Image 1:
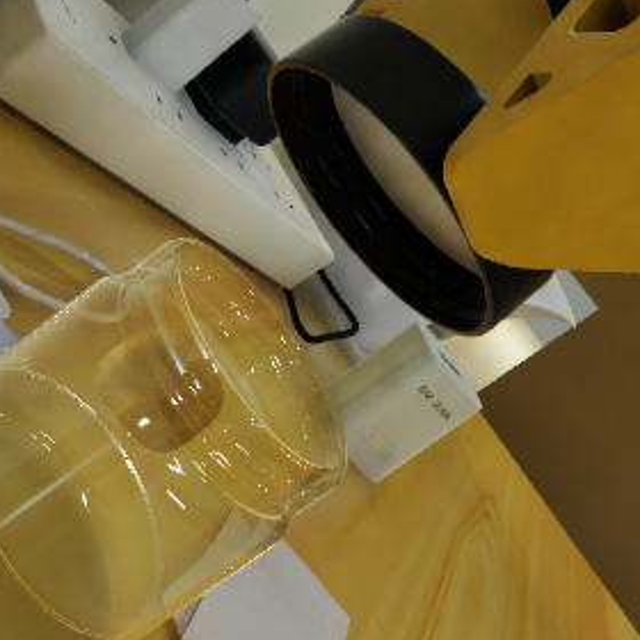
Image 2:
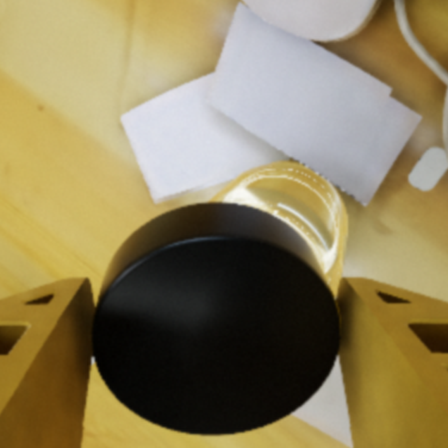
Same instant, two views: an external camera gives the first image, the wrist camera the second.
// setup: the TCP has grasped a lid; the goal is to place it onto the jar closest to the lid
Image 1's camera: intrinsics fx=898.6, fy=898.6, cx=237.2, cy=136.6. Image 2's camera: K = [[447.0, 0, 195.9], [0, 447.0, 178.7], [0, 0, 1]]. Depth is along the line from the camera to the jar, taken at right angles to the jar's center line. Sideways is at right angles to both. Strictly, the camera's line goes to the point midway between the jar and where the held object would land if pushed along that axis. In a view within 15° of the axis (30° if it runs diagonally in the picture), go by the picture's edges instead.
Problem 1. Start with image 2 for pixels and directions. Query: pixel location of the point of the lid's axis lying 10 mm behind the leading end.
(215, 334)
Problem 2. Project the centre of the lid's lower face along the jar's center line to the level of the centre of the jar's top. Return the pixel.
(245, 252)
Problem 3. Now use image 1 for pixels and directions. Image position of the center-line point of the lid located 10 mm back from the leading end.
(417, 166)
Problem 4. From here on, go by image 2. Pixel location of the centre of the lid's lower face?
(213, 301)
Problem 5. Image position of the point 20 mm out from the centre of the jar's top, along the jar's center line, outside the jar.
(225, 321)
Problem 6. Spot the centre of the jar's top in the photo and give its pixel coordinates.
(246, 284)
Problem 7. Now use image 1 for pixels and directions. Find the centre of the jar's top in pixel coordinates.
(262, 350)
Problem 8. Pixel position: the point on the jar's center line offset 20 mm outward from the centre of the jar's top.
(363, 276)
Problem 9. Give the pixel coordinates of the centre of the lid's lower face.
(366, 204)
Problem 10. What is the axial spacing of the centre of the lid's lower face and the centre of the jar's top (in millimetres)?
27.7
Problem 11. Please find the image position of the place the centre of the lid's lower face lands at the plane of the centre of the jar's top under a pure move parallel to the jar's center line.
(223, 311)
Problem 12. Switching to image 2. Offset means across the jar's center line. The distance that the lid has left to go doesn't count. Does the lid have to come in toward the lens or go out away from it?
out
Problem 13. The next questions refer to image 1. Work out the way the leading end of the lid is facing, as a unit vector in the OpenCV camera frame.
[-0.79, 0.56, -0.23]
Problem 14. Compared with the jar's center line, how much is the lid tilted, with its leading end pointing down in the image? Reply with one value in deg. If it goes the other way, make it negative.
1
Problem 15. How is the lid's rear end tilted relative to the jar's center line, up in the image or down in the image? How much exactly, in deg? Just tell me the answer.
1° up
